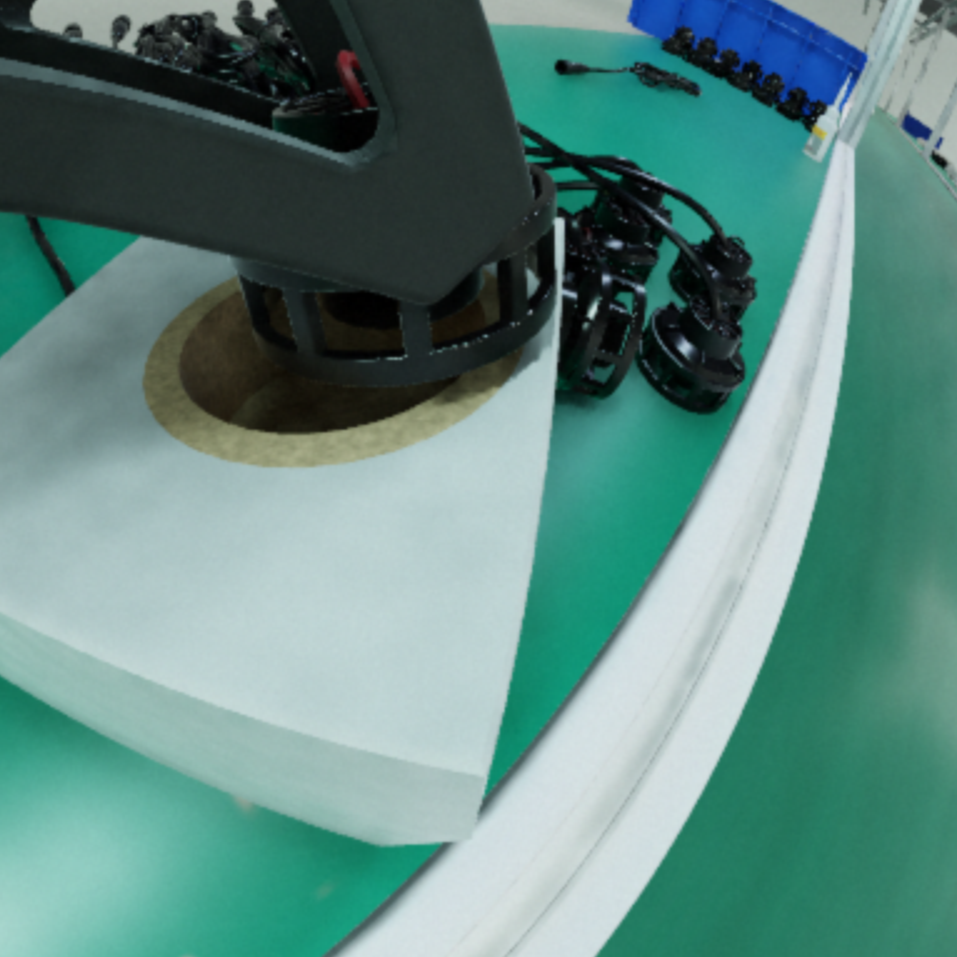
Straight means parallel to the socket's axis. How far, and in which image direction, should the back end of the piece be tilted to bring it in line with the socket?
2° to the right
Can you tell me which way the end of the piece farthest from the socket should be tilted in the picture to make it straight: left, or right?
Right
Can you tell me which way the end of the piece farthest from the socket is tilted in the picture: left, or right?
Left
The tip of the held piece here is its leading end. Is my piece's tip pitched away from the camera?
No.
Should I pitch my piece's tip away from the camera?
Yes.
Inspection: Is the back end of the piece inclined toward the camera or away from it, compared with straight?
The back end is inclined 3° away from the camera.
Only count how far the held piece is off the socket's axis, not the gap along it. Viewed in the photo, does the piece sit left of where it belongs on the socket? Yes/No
No
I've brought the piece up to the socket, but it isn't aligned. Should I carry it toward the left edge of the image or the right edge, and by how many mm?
The left edge, 10.0 mm
